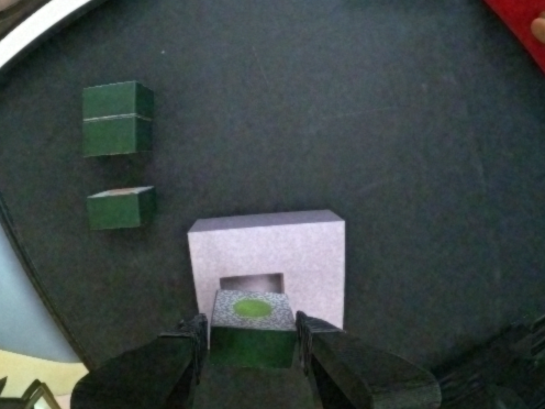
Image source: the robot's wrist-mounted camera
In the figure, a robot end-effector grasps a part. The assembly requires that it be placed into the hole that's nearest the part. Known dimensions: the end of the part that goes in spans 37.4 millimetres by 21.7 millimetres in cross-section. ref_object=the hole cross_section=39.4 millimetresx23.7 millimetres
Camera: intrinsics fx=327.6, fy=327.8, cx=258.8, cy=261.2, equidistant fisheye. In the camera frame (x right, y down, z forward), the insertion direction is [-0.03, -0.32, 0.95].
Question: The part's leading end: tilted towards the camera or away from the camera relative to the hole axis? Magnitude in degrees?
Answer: Towards, 1 degree

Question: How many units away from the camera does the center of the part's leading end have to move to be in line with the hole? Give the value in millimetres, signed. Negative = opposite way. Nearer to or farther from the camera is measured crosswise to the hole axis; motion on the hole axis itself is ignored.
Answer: 4

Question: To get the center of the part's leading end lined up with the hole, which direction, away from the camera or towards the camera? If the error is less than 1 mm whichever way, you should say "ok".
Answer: Away

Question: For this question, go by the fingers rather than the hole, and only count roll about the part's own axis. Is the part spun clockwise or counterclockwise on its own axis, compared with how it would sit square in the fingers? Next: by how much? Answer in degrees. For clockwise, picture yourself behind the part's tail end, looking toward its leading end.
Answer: Clockwise, 4 degrees

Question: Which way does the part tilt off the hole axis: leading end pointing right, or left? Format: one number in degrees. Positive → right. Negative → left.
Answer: 0

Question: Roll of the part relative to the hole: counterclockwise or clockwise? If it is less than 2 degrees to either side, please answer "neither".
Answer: Clockwise

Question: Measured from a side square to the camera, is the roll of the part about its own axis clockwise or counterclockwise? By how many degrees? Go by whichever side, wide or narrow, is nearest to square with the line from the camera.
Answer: Clockwise, 6 degrees
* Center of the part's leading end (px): [250, 308]
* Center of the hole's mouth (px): [252, 292]
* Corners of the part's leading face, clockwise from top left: [216, 288], [287, 293], [282, 326], [215, 323]
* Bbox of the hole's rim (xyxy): [219, 272, 285, 311]
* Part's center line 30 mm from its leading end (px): [251, 339]
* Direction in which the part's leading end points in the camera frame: [-0.04, -0.34, 0.94]
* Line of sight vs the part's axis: 28 degrees
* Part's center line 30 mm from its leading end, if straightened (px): [251, 338]
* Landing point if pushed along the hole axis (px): [250, 287]
